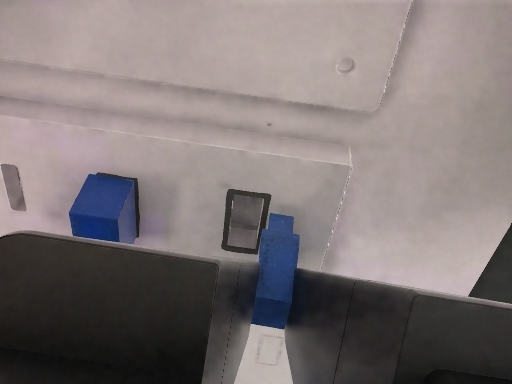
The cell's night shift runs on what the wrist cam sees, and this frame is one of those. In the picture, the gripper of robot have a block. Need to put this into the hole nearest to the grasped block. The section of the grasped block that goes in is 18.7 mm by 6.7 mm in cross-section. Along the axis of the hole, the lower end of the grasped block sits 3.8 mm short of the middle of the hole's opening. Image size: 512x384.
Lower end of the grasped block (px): (276, 240)
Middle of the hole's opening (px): (244, 223)
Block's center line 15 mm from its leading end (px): (273, 279)
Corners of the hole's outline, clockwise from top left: (233, 193), (264, 198), (255, 251), (226, 247)
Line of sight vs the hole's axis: 44°
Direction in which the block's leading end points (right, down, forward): [0.08, -0.58, 0.81]
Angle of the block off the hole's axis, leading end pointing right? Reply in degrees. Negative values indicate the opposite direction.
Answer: 0
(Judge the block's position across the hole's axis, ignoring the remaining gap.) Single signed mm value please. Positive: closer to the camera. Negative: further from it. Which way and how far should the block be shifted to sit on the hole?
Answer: 1
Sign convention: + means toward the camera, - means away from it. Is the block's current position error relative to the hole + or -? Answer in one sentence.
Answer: The error is -.
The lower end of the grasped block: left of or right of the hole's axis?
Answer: Right
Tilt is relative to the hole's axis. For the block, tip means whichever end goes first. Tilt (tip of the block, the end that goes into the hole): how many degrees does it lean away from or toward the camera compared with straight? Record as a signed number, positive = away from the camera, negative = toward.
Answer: 5°
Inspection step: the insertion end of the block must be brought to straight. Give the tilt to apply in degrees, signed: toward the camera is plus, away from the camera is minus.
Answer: 5°
